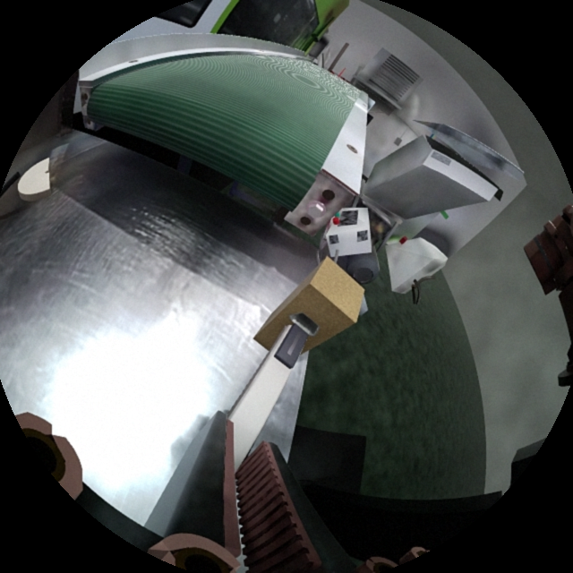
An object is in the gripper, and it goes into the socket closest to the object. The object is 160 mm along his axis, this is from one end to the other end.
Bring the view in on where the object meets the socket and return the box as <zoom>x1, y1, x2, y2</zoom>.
<zoom>230, 290, 350, 410</zoom>
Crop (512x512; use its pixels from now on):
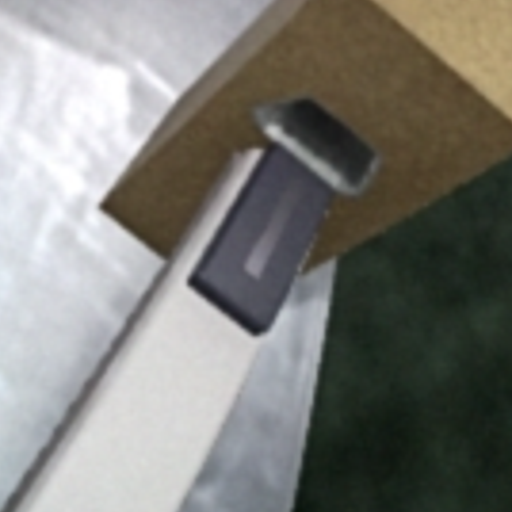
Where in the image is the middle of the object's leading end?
(289, 175)
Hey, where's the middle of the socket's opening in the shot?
(320, 143)
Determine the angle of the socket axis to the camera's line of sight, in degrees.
50°
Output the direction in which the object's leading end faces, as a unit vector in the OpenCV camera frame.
[0.37, -0.46, 0.80]
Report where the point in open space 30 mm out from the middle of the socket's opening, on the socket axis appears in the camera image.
(230, 303)
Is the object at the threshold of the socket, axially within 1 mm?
no
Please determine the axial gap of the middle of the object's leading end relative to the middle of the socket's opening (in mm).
4.0 mm
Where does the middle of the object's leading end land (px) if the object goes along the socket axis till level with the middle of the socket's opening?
(300, 157)
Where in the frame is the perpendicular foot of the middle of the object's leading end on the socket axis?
(310, 162)
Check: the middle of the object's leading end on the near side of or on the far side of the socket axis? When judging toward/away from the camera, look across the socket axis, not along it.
far side
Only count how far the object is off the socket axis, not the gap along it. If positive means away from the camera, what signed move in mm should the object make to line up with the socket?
-5.0 mm
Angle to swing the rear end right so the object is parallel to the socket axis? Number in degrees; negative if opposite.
-1
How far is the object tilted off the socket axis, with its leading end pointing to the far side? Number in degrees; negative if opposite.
7
